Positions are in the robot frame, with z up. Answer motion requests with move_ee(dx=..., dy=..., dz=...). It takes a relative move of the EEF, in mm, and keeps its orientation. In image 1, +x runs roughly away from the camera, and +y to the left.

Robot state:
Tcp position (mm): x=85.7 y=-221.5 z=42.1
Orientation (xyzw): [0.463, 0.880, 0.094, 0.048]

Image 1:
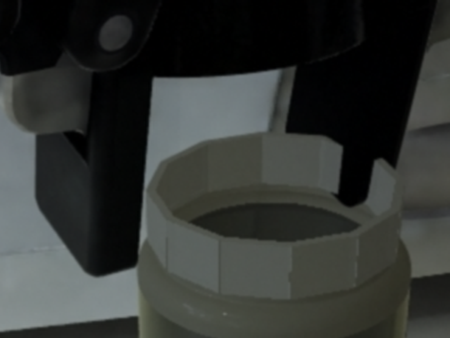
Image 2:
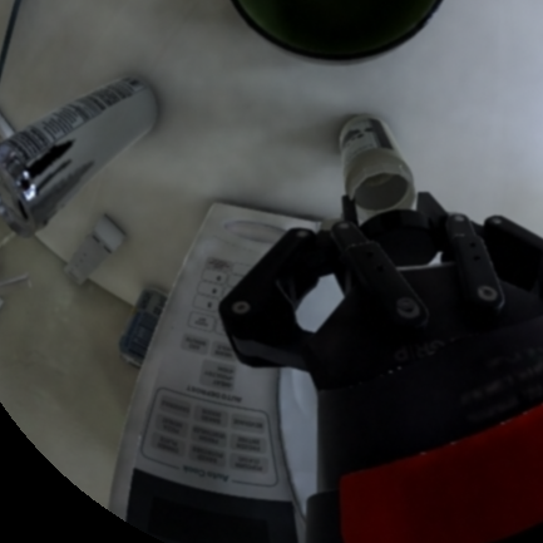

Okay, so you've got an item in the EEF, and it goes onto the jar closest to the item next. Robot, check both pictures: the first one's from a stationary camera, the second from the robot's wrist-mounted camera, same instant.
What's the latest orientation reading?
[0.463, 0.880, 0.094, 0.048]
